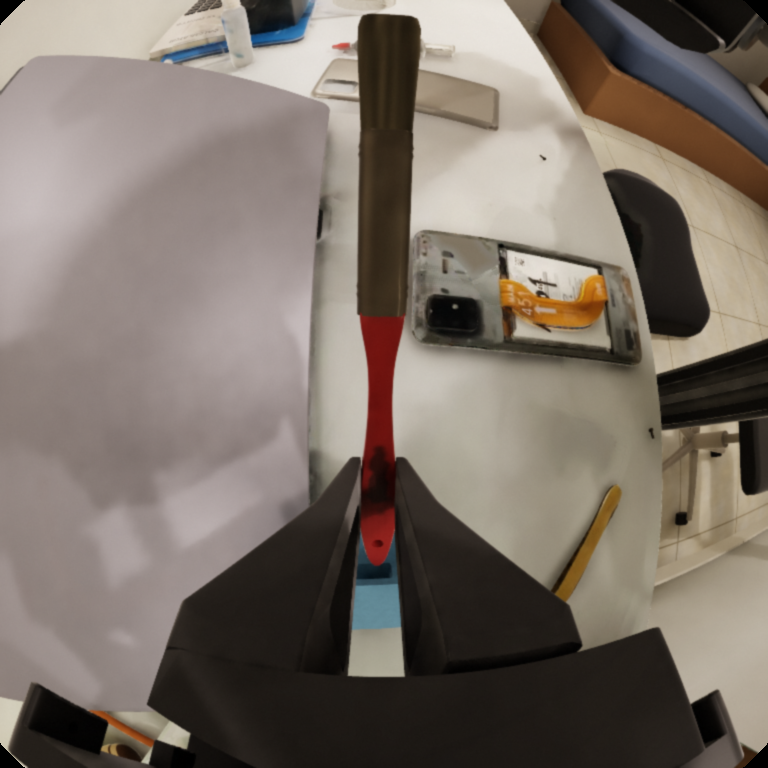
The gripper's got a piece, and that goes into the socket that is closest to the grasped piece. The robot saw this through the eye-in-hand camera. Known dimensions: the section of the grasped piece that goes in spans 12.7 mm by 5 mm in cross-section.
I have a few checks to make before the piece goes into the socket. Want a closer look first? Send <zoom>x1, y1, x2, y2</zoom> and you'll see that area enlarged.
<zoom>350, 460, 470, 580</zoom>
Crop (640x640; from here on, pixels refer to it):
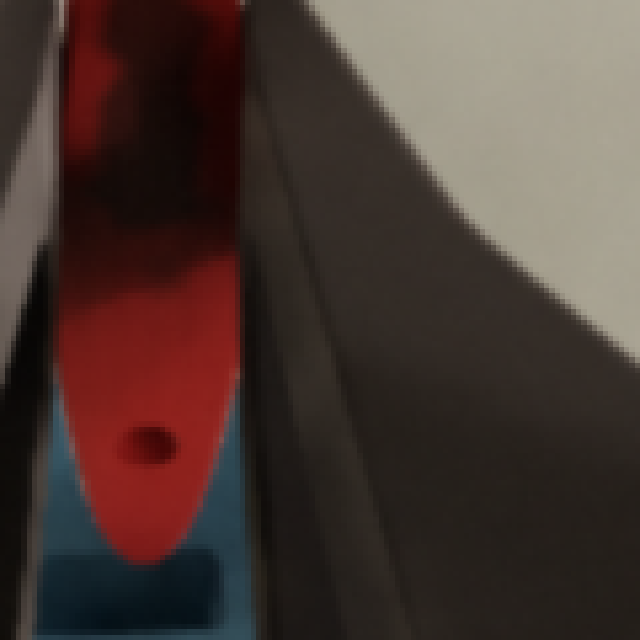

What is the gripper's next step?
Shift the piece 2 mm to the left and 3 mm nearer to the camera. Then push it straight in.

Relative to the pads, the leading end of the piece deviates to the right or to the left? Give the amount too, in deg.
0°

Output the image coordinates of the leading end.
(142, 542)

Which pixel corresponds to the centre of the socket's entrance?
(118, 592)

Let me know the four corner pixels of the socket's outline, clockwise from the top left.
(9, 554), (218, 547), (229, 628), (13, 637)

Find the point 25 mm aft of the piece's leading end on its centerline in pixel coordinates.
(146, 316)

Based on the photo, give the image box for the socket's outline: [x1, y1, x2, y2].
[9, 547, 229, 637]

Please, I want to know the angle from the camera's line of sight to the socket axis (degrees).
36

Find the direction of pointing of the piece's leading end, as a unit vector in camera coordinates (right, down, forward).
[-0.02, 0.90, 0.43]

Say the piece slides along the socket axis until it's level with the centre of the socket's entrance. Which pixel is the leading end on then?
(141, 560)
